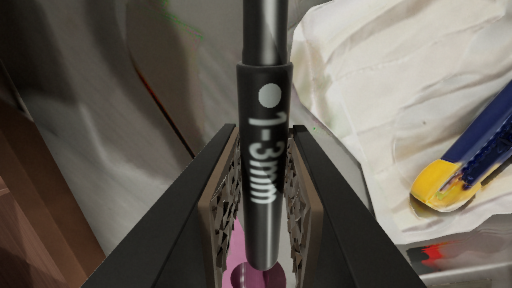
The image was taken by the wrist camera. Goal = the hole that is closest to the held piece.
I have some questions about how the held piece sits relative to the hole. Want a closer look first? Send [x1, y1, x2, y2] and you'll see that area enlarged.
[180, 108, 360, 288]
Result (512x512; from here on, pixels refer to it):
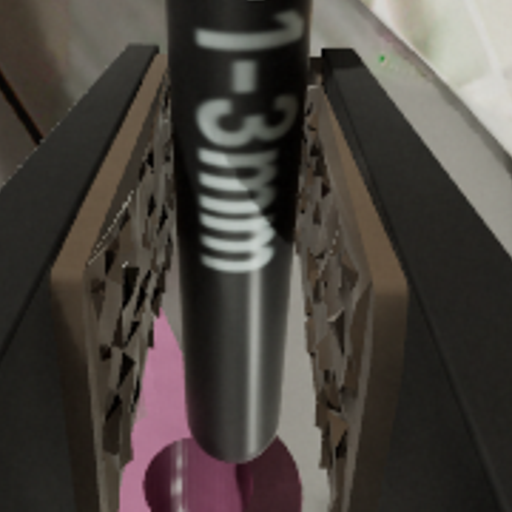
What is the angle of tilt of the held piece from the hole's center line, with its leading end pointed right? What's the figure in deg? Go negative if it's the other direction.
1
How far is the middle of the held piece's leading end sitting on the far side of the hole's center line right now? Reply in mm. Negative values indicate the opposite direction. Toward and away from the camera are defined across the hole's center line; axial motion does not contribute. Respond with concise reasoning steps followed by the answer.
Leading end at (232, 420), hole at (198, 480)
Gap along the axis ≈ 12.6 mm
Pushed straight in, it lands at (231, 479)
Its miss has a component of 1.5 px away from the camera
Scale that way ≈ 5.04 px/mm
Offset = 1.5 / 5.04 = 0.3 mm
So: 0.3
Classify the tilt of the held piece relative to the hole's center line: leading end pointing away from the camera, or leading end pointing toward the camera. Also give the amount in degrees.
Away, 14°
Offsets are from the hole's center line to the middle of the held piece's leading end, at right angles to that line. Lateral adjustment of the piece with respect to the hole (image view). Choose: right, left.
Left
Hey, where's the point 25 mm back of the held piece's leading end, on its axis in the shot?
(234, 320)
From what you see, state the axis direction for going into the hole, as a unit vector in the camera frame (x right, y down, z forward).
[-0.01, 0.96, 0.27]
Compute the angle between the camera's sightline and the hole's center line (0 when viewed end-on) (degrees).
42°
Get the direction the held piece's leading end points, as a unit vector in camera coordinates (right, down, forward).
[0.00, 0.87, 0.50]
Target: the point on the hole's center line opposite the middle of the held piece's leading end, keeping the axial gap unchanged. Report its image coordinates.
(198, 421)
